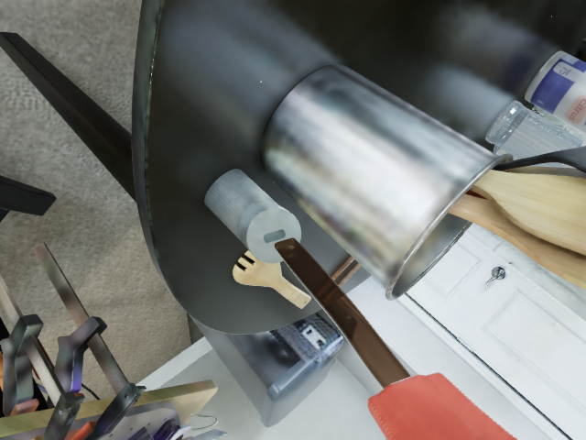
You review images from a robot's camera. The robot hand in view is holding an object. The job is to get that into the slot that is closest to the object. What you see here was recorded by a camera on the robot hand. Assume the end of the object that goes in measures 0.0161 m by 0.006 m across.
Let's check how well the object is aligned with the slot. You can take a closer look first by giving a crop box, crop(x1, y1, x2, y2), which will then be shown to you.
crop(220, 220, 320, 320)
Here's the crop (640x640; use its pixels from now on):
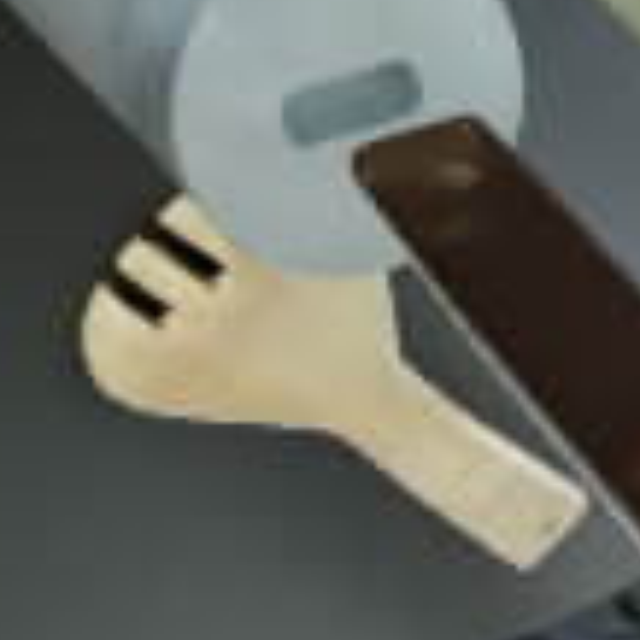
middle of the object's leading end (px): (414, 147)
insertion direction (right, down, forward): [-0.31, -0.20, 0.93]
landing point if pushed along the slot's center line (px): (384, 121)
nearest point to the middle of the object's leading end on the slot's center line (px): (379, 128)

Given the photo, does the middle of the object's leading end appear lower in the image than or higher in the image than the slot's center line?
lower

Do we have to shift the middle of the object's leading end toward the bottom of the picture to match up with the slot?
no
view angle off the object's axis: 23°
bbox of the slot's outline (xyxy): [280, 61, 420, 146]
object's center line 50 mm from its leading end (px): (549, 303)
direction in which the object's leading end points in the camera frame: [-0.27, -0.25, 0.93]
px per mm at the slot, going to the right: 8.4

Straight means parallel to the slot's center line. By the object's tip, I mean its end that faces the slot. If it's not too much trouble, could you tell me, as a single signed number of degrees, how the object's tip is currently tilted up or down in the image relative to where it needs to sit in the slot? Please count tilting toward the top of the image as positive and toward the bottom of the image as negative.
+2°

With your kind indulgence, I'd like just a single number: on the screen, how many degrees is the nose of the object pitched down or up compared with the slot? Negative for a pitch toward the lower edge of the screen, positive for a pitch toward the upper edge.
+2°
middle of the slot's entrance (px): (351, 103)

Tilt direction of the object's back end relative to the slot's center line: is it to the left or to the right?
left
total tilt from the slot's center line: 3°
